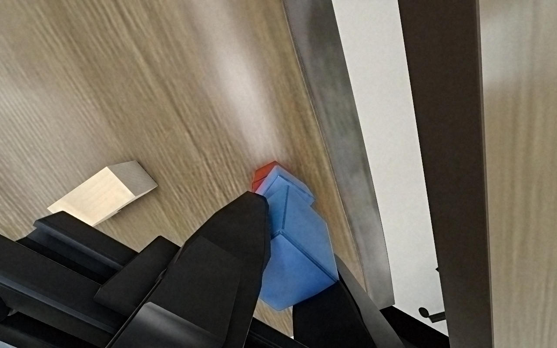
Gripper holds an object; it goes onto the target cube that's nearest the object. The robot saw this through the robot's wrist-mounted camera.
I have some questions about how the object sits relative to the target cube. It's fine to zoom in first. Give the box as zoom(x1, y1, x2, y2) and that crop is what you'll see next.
zoom(200, 130, 370, 300)
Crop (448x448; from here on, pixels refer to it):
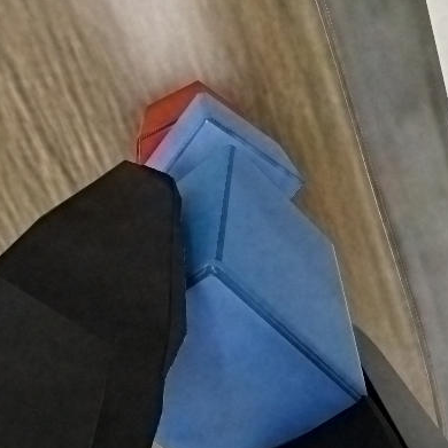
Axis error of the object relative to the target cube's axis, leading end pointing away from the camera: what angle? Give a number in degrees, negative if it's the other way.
-7
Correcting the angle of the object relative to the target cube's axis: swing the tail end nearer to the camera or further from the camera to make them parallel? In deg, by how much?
7 degrees nearer
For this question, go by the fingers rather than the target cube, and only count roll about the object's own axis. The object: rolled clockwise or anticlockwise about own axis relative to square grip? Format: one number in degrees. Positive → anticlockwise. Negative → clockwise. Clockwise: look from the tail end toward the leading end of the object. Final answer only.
-8
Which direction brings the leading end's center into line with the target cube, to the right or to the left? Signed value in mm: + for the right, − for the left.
0.1
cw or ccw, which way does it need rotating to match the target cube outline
ccw
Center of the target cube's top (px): (217, 201)
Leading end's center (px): (225, 238)
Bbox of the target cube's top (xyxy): [126, 112, 307, 281]
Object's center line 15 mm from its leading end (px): (218, 300)
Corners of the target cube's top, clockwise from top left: (207, 112), (307, 184), (227, 281), (126, 218)
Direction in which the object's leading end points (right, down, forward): [0.11, -0.39, 0.91]
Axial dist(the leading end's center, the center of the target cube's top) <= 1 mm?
No
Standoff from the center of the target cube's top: 15.5 mm
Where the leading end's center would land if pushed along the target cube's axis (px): (217, 202)
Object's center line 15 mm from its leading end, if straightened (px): (235, 288)
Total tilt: 14 degrees
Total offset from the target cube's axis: 0.3 mm
